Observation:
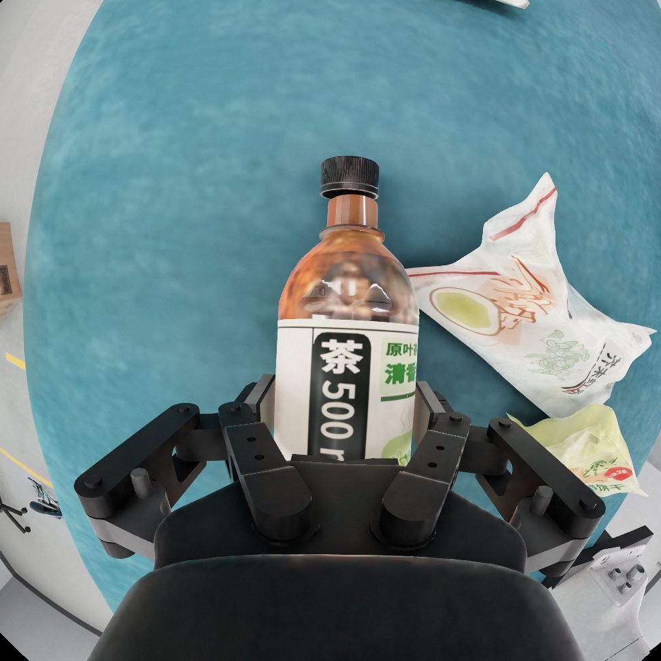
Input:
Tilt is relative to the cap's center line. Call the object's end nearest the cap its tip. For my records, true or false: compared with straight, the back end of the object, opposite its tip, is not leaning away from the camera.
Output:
True
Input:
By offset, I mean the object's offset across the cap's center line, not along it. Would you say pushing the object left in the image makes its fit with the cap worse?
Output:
No
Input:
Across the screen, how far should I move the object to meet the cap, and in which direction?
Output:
2 mm to the left
